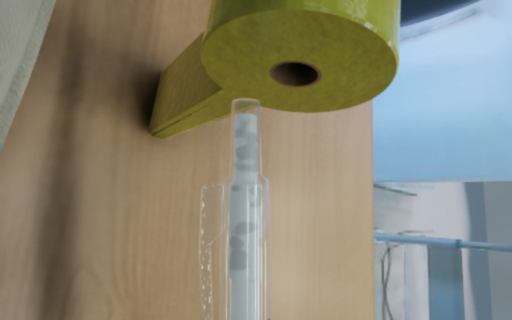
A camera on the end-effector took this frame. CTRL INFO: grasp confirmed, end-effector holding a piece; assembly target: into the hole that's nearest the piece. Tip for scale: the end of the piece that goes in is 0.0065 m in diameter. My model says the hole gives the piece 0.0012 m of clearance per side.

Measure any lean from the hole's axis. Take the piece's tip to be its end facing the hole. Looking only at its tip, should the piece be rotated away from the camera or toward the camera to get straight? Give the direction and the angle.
Away from the camera, 9°

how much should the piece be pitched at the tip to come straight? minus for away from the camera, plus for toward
-9°

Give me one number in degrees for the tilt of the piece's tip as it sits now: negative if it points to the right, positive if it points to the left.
+8°

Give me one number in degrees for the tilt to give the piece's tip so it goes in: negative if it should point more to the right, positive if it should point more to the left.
-8°

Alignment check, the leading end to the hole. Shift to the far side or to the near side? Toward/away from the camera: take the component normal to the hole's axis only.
Near side

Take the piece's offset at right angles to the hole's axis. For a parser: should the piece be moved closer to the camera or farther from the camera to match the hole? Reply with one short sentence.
It should be moved closer to the camera.
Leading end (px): [245, 100]
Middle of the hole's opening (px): [295, 74]
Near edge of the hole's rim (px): [298, 62]
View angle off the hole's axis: 61°
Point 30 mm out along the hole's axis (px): [278, 226]
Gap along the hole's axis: 6 mm
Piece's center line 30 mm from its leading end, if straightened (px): [222, 254]
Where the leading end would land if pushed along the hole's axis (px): [249, 73]
